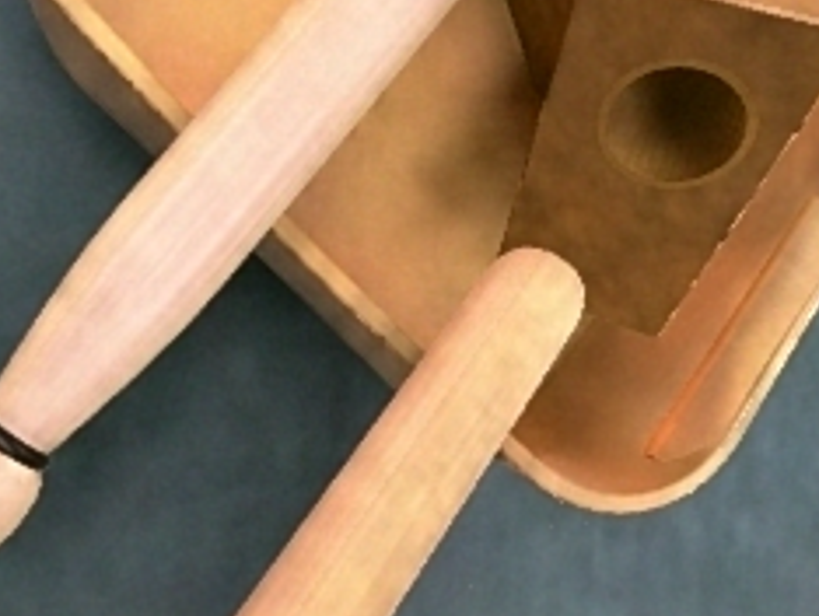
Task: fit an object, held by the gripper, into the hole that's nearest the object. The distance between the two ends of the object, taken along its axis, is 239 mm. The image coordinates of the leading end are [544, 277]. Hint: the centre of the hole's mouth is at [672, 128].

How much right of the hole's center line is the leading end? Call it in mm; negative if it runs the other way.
-8

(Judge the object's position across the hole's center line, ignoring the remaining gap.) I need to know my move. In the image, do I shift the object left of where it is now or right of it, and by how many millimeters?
Right of it, 8 mm

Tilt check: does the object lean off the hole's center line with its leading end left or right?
right

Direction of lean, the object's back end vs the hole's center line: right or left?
left

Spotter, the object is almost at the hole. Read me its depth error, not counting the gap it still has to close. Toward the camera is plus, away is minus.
-21 mm

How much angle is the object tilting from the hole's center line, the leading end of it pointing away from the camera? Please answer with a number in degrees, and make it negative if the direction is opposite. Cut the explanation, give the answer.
0

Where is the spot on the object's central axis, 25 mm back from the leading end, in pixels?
[465, 393]

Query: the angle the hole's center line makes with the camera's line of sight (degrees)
36

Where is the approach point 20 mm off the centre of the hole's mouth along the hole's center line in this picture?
[632, 227]

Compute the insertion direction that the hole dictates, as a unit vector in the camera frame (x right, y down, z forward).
[0.47, -0.76, 0.45]

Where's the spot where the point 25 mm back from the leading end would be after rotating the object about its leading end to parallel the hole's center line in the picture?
[485, 403]

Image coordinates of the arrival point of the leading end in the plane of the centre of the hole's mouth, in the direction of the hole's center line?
[570, 222]

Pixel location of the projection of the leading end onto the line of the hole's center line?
[647, 190]
